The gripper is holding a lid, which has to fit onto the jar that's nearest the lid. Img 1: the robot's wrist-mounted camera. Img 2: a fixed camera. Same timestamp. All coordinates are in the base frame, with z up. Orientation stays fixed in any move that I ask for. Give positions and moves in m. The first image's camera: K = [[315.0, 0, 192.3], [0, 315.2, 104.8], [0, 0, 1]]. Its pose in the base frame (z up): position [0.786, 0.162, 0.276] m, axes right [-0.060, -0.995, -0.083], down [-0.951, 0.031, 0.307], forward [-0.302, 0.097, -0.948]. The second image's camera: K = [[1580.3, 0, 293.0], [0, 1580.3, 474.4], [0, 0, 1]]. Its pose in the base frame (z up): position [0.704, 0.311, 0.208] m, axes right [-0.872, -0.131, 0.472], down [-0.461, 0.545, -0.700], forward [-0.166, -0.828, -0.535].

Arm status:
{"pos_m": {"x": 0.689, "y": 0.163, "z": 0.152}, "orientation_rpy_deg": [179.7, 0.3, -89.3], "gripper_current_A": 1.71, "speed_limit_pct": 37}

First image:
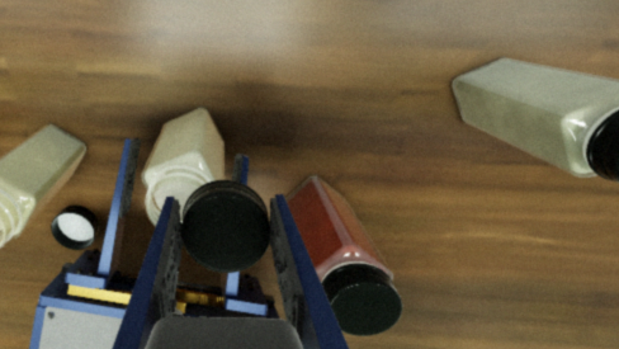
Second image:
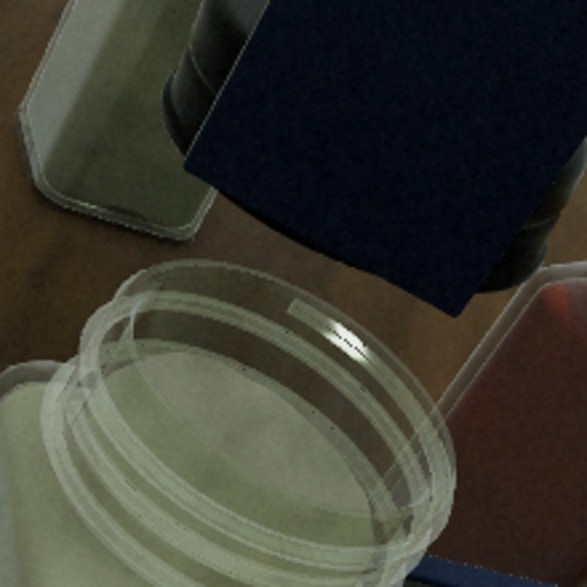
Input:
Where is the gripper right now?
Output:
{"x": 0.689, "y": 0.163, "z": 0.152}
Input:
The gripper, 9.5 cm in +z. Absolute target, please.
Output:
{"x": 0.689, "y": 0.163, "z": 0.247}
